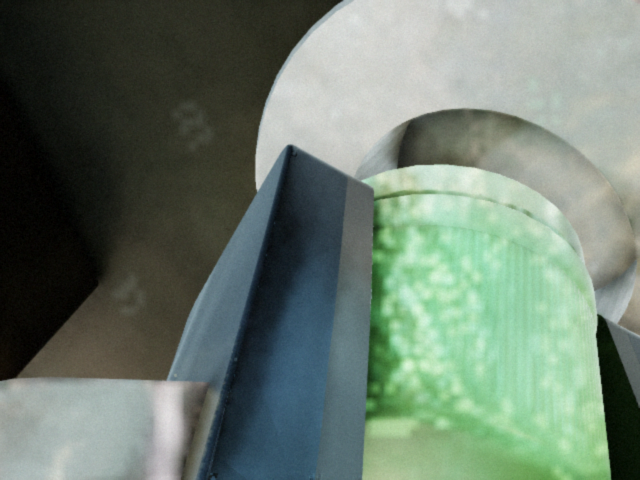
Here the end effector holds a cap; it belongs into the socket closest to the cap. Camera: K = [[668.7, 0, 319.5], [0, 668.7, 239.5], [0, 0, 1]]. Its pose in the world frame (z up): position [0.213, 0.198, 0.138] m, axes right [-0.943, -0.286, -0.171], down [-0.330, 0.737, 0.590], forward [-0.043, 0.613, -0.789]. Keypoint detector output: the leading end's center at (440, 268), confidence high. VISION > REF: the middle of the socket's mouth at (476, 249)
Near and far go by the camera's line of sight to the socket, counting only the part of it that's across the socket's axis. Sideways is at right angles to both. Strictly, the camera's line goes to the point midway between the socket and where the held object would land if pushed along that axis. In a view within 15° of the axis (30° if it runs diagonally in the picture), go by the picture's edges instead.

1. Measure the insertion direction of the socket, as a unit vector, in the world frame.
[-0.35, -0.06, -0.94]
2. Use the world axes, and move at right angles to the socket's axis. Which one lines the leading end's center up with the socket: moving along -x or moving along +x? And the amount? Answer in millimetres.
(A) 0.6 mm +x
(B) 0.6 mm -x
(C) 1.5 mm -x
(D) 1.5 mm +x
C
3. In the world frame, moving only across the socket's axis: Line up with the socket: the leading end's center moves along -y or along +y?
+y
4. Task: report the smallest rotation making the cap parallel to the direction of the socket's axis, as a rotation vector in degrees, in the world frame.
[5, 22, -3]
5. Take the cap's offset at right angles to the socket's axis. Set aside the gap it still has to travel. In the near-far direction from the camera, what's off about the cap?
It's too near the camera.
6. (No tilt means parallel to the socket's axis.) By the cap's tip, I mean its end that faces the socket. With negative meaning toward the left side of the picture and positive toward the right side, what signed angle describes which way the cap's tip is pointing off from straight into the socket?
-22°
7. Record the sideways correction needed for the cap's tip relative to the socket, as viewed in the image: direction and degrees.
Right, 22°
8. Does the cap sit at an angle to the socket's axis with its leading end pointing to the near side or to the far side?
Near side
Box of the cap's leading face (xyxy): [309, 161, 583, 348]
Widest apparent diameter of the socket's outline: 303 px
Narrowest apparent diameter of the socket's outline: 243 px
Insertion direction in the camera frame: [0.50, -0.48, 0.72]
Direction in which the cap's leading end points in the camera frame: [0.19, -0.70, 0.69]
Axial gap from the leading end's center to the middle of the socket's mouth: 9.1 mm
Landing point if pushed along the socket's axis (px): (473, 222)
